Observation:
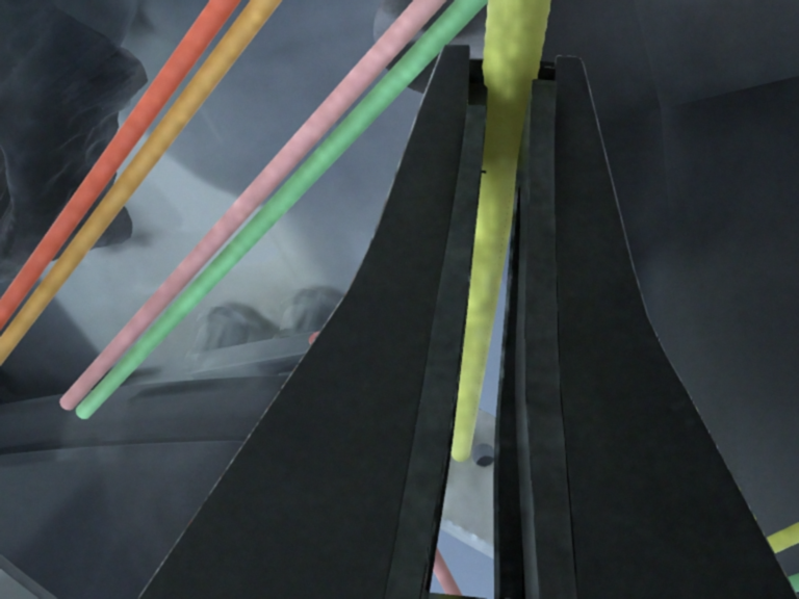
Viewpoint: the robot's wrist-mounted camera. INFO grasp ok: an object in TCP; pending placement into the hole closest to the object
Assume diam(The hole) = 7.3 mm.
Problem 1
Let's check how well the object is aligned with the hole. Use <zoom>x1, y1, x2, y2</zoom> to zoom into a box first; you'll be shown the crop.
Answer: <zoom>400, 390, 530, 520</zoom>
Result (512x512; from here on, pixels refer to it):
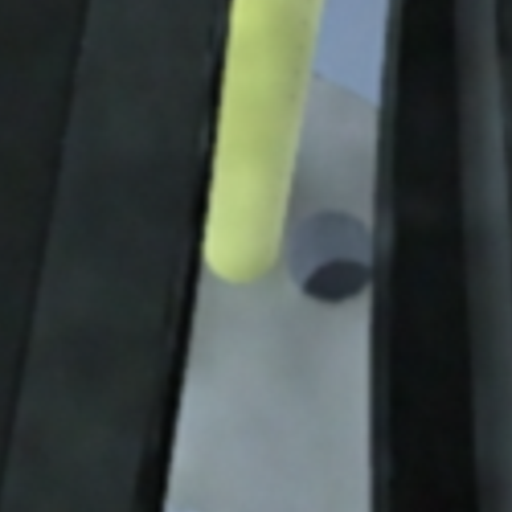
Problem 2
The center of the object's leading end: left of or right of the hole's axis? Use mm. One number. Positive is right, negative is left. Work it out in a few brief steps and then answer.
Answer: Leading end at (240, 244), hole at (331, 256)
Gap along the axis ≈ 1.9 mm
Pushed straight in, it lands at (242, 250)
Its miss has a component of 88.9 px left
Scale that way ≈ 12.83 px/mm
Offset = 88.9 / 12.83 = 6.9 mm
So: -6.9
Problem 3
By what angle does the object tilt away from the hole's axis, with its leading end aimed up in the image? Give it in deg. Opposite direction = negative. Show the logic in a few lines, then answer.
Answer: Leading end at (240, 244)
50 mm back along its center line: (259, 95)
If it were straight, that would be at (177, 63)
The difference has a component of 32.9 px down in the image
At about 14.78 px/mm, that's 32.9 / 14.78 = 2.2 mm
Its rear end leans asin(2.2 / 50) = 3° that way, so its leading end points up in the image
So: 3
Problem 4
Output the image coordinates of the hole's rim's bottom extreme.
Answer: (333, 302)
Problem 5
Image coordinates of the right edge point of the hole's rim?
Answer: (378, 254)
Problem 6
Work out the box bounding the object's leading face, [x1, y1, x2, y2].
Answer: [202, 207, 278, 281]
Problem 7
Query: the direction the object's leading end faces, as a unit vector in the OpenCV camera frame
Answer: [0.03, 0.34, 0.94]
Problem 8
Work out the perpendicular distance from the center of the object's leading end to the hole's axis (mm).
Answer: 7.0 mm
